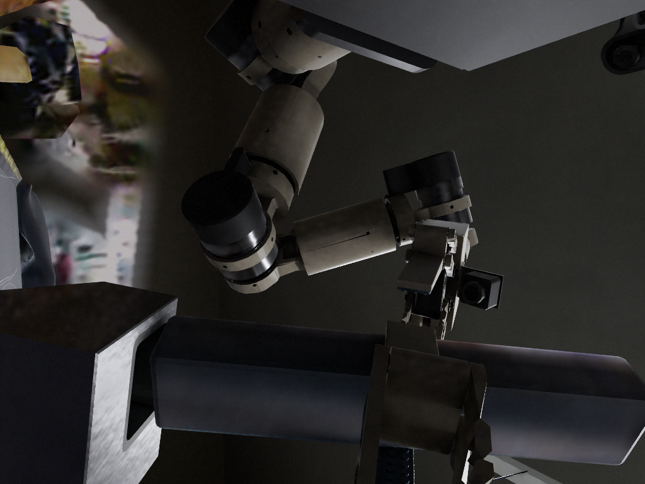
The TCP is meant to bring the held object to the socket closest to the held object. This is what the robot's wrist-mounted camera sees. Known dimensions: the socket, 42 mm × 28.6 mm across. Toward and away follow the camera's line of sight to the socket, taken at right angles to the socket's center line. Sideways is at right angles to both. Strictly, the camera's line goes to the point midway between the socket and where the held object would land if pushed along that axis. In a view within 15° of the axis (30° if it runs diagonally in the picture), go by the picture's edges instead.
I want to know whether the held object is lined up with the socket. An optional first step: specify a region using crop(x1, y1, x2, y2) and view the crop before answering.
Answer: crop(90, 144, 430, 484)
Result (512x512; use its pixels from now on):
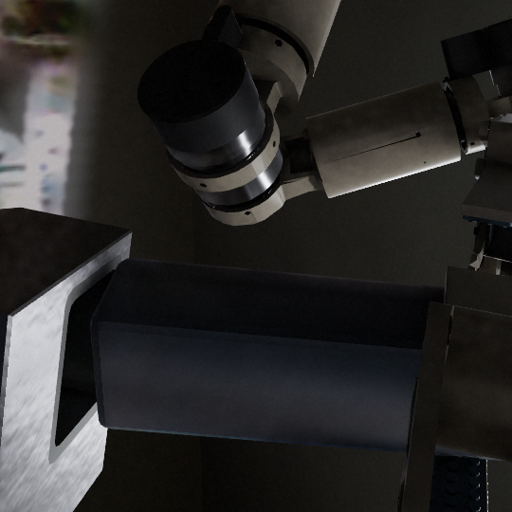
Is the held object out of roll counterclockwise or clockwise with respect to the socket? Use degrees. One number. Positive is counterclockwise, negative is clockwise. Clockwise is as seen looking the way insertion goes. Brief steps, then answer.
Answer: Across its leading end, its midline runs from (91, 377) to (121, 308)
Matched to the socket, that would run from (90, 364) to (121, 320)
So it's rolled about 18° counterclockwise
=> 18
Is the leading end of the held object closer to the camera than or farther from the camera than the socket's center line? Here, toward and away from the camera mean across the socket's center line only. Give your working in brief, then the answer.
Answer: Leading end at (107, 340), socket at (87, 353)
Gap along the axis ≈ 3.8 mm
Pushed straight in, it lands at (94, 338)
Its miss has a component of 1.7 px farther from the camera
Scale that way ≈ 1.25 px/mm
Offset = 1.7 / 1.25 = 1.4 mm
=> farther
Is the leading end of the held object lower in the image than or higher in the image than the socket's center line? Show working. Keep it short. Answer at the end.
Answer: Leading end at (107, 340), socket at (87, 353)
Gap along the axis ≈ 3.8 mm
Pushed straight in, it lands at (94, 338)
Its miss has a component of 16.7 px up in the image
Scale that way ≈ 3.82 px/mm
Offset = 16.7 / 3.82 = 4.4 mm
=> higher
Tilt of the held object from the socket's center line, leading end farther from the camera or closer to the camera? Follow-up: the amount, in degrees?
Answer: closer, 4 deg
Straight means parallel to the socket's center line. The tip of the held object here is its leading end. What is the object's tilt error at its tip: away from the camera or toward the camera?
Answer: The tip is off by 4° toward the camera.
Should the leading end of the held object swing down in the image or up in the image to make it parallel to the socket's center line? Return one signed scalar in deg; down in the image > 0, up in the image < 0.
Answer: -7
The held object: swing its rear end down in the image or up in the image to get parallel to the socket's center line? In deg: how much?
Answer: down, 7 deg
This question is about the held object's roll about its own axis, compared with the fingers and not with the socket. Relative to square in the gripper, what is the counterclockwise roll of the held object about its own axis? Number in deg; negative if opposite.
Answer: 8
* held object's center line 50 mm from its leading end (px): (284, 356)
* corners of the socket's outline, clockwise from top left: (70, 303), (117, 265), (102, 395), (53, 452)
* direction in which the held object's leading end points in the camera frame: [-0.99, -0.10, -0.05]
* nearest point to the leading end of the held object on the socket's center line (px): (100, 356)
